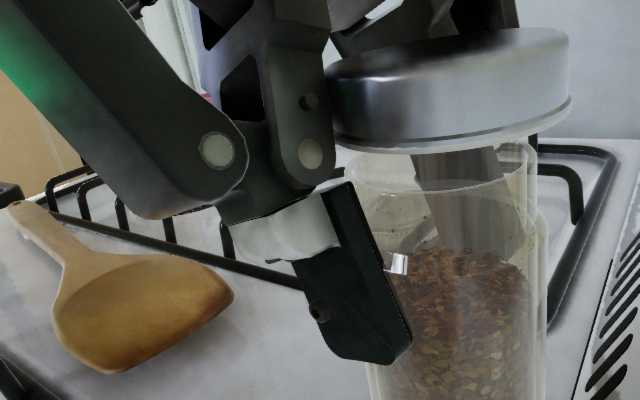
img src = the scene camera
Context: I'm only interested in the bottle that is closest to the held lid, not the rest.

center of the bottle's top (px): (435, 157)
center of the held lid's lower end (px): (442, 118)
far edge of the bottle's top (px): (434, 132)
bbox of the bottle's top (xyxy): [343, 130, 538, 195]
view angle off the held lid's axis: 76 degrees
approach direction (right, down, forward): [0.17, 0.91, 0.38]
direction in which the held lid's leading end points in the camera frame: [0.17, 0.92, 0.36]
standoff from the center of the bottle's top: 8.4 mm
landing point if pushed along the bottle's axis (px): (444, 158)
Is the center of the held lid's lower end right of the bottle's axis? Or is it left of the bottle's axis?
right
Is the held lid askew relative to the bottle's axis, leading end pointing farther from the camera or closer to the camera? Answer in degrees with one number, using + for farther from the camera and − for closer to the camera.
-1
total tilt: 1 degree
